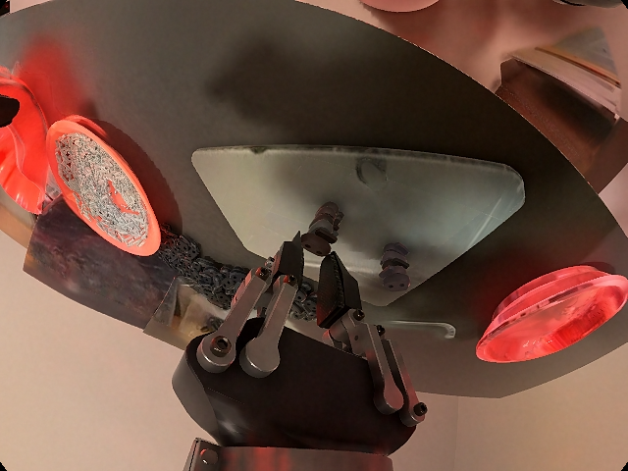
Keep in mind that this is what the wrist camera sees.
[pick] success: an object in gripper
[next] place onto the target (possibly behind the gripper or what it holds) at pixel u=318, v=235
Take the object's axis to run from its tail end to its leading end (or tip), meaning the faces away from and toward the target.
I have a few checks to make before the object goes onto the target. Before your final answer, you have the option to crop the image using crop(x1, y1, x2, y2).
crop(280, 200, 380, 300)
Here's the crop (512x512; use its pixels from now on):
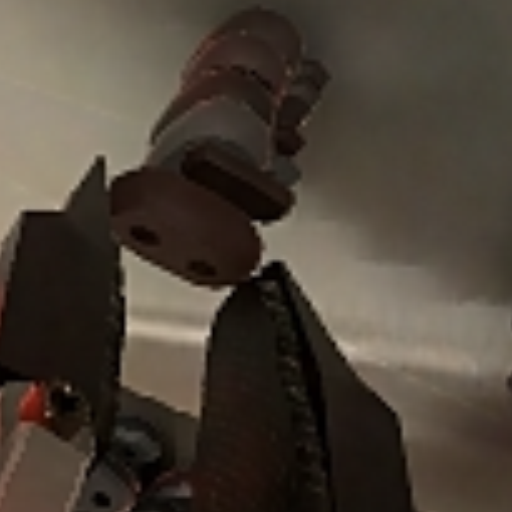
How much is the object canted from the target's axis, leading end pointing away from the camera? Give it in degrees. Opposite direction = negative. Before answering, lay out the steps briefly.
If it were straight, the object would be seen about 49° from end-on
It's seen about 61° from end-on
Its tail end leans 61 - 49 = 12° away from the camera, so its leading end points towards the camera
Answer: -12
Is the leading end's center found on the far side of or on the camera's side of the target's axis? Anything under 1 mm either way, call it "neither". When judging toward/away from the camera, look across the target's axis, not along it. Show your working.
Leading end at (190, 206), target at (200, 181)
Gap along the axis ≈ 7.0 mm
Pushed straight on, it lands at (200, 168)
Its miss has a component of 12.3 px towards the camera
Scale that way ≈ 5.02 px/mm
Offset = 12.3 / 5.02 = 2.5 mm
Answer: Camera's side
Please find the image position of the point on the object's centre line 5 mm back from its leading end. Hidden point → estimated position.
(178, 238)
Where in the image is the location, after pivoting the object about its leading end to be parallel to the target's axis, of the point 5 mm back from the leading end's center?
(182, 234)
